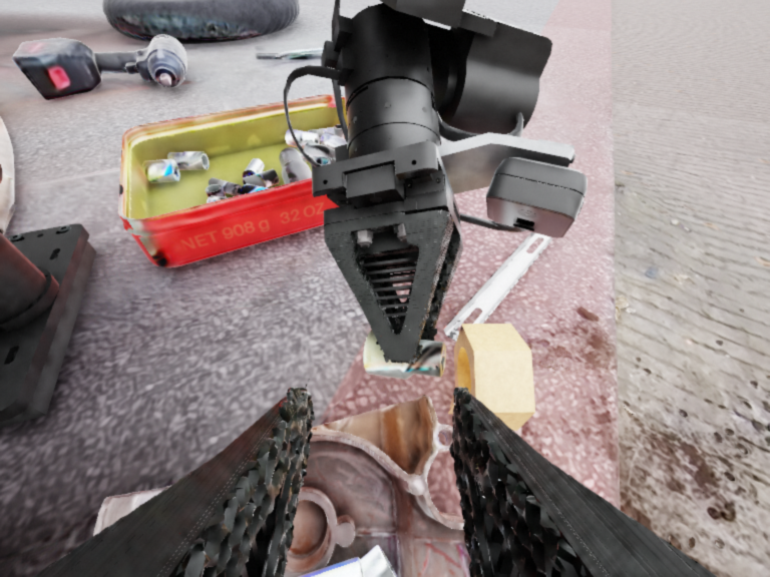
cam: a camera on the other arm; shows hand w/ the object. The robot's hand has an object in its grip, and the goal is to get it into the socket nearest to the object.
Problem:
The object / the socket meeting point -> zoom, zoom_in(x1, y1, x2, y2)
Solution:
zoom_in(310, 280, 470, 440)
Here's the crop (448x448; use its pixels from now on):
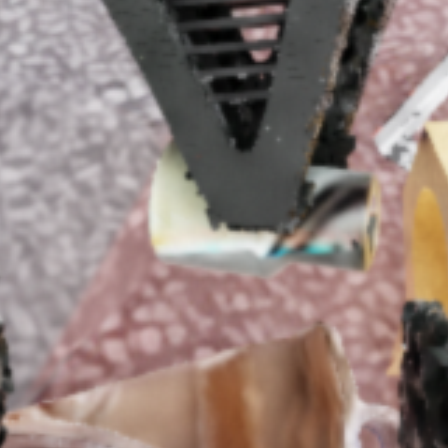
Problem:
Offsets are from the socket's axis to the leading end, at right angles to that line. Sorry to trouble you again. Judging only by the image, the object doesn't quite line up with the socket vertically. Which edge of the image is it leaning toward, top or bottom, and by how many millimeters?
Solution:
Top, 9 mm
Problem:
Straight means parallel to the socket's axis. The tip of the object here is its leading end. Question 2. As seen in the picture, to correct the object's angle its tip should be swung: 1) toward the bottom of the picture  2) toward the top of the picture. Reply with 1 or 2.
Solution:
2
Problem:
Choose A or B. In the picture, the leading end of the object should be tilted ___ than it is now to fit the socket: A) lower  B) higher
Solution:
B
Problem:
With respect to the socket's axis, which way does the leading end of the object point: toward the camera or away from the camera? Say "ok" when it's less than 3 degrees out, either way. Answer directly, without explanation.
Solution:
toward
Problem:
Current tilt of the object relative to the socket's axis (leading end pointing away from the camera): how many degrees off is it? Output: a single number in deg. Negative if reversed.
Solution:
-19
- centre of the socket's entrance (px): (429, 268)
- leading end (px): (372, 222)
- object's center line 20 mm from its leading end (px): (275, 210)
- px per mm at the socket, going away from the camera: 1.1
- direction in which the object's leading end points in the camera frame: [0.94, 0.05, -0.33]
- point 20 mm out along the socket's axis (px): (328, 269)
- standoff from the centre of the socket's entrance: 11 mm
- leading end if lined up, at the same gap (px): (373, 269)
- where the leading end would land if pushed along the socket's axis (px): (427, 222)
